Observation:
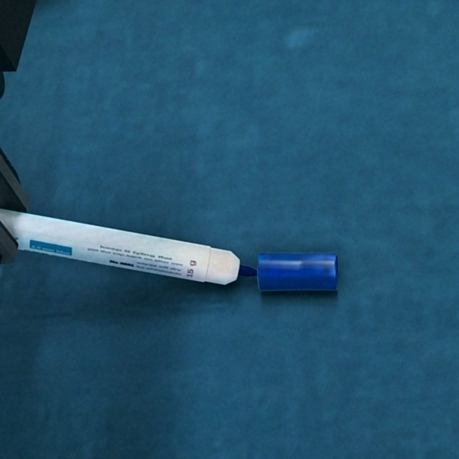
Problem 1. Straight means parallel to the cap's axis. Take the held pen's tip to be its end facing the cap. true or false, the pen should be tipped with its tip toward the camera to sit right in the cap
true
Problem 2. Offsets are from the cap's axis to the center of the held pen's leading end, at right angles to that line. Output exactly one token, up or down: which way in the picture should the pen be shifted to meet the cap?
up
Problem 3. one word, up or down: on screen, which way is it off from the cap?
down
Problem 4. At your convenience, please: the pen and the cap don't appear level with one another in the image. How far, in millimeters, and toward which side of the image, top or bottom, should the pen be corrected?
Toward the top, 1 mm
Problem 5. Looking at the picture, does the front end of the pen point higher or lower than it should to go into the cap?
lower
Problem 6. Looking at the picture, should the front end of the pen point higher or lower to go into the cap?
higher
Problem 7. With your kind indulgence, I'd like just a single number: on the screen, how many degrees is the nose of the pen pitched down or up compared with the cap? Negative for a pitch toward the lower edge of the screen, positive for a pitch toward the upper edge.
-10°
